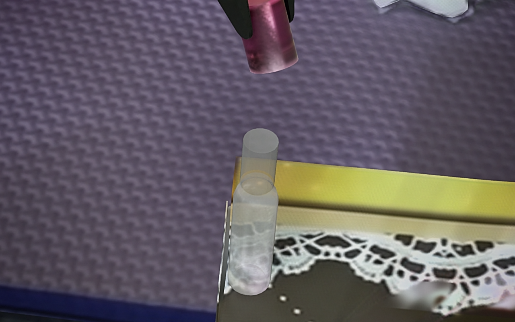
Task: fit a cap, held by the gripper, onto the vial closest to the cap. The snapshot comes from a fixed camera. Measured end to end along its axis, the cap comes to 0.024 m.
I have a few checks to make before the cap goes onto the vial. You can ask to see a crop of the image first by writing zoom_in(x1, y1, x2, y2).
zoom_in(180, 0, 390, 210)
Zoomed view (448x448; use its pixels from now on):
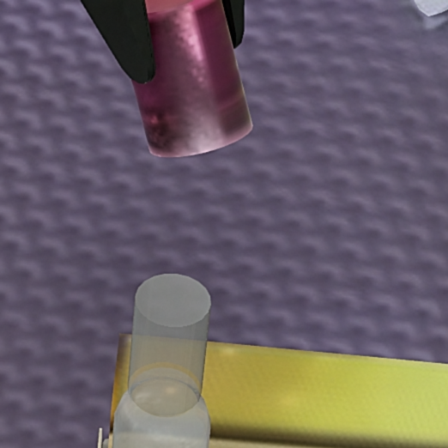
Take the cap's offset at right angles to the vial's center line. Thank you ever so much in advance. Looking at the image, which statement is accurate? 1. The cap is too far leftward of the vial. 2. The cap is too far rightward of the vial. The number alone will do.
2
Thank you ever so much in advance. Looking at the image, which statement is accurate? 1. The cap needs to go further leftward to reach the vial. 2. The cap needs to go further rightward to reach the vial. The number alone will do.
1
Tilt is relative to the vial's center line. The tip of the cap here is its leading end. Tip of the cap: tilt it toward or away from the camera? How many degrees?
Away, 26°
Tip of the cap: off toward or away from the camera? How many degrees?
Toward, 26°
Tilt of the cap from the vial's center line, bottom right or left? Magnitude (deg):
19° right
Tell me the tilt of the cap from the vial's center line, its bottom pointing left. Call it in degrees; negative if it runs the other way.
-19
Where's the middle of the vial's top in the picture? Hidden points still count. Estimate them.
(173, 300)
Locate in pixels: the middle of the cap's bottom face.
(201, 138)
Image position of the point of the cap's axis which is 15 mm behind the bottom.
(178, 49)
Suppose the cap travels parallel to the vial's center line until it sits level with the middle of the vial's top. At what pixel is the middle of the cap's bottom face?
(185, 299)
